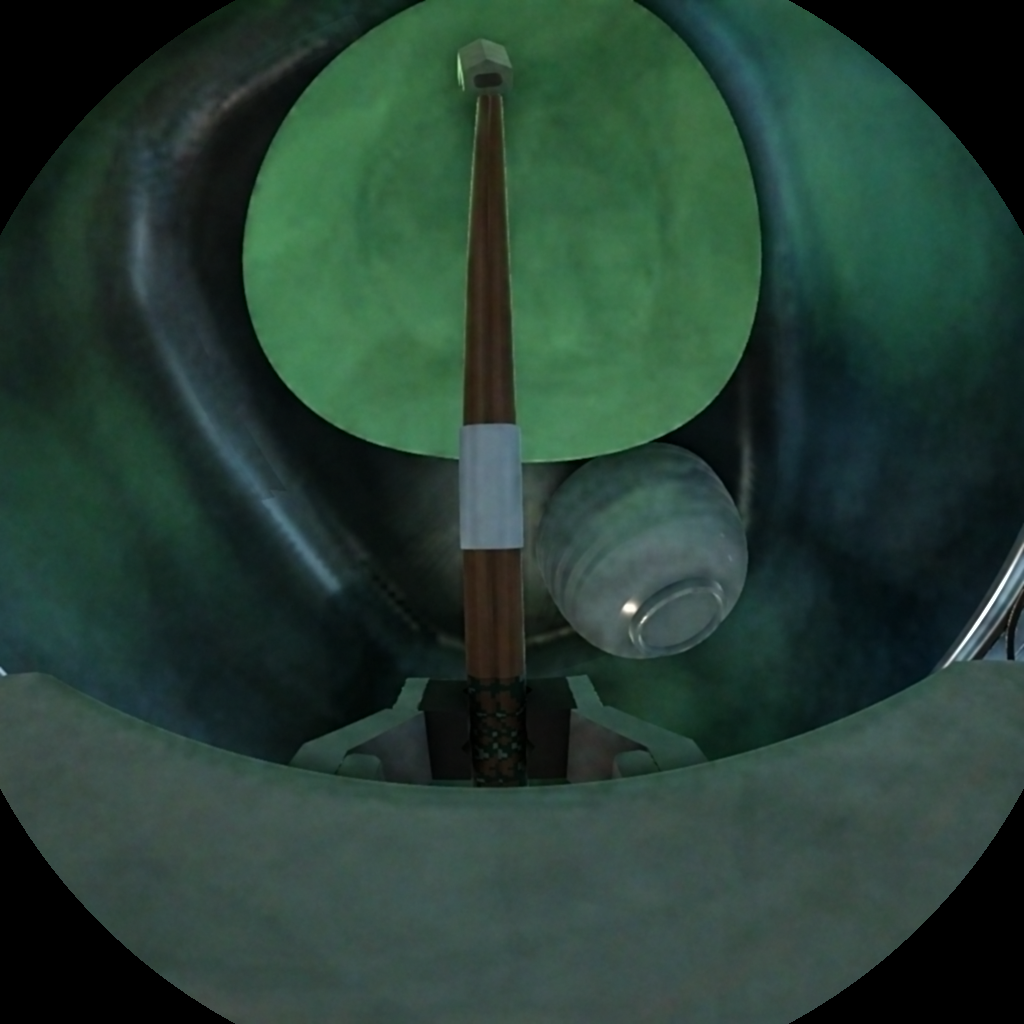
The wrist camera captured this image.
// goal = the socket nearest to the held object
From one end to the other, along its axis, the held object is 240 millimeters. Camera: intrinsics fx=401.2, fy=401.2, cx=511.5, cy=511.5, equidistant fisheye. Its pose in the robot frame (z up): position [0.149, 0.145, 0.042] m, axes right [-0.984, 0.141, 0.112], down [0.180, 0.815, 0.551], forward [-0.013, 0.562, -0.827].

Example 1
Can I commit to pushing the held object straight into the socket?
Not yet. Swing the held object's tail end 6 degrees right, pivoting on its leading end. Move the held object 1 mm right and 4 mm towards the camera. Then push it straight in.
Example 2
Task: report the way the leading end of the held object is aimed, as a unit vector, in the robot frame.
[-0.16, -0.80, -0.57]
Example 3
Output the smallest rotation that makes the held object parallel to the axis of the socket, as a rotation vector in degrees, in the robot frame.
[-1, -4, 5]
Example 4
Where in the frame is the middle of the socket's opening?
[487, 80]
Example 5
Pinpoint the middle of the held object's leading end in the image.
[489, 98]
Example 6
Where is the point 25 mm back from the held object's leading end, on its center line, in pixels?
[489, 134]
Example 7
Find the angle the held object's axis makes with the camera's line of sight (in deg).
29
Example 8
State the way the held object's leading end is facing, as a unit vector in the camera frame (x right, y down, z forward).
[-0.02, -1.00, 0.02]
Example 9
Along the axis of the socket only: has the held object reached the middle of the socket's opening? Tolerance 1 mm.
no
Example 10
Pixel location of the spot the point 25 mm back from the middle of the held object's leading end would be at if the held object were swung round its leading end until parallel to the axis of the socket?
[498, 134]
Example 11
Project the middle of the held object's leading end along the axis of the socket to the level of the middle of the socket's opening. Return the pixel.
[487, 88]
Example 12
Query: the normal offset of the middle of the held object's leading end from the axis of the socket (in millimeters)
4
